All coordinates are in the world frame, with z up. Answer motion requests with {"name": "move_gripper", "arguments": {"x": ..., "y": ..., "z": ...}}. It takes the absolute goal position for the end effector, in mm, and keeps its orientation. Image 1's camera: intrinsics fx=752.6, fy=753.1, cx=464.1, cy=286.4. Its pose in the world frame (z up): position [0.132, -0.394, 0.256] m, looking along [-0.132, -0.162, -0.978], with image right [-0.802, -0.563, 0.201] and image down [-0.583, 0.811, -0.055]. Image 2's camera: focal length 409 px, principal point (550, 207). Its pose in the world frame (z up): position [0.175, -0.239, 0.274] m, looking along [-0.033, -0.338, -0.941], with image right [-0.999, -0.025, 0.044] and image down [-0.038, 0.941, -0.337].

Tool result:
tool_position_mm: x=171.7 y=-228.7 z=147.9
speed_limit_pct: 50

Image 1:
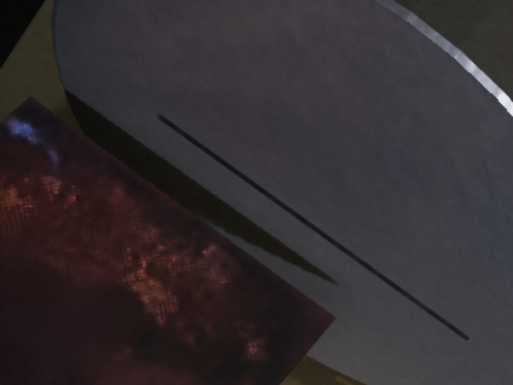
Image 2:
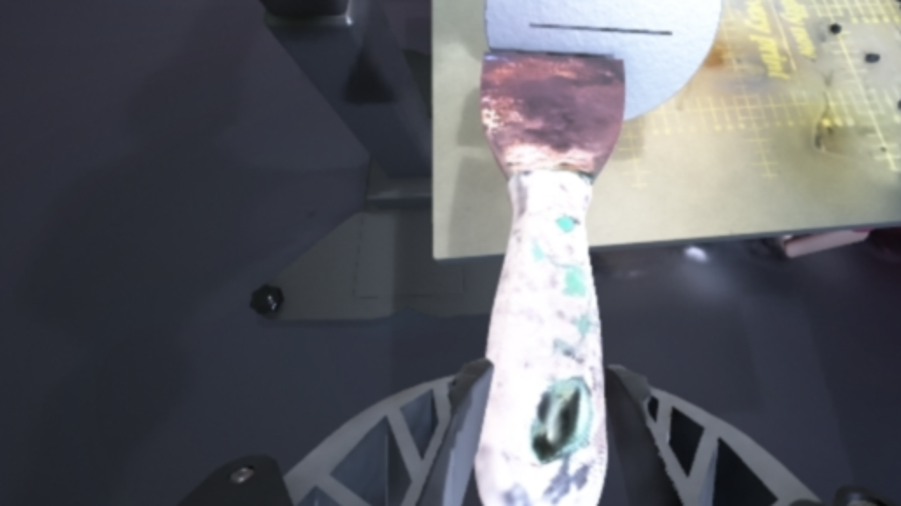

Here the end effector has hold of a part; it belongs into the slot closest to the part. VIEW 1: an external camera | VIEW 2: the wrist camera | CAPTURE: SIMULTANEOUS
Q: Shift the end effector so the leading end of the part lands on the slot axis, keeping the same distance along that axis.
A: {"name": "move_gripper", "arguments": {"x": 145.8, "y": -233.9, "z": 160.3}}
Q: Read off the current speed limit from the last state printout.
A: 50%
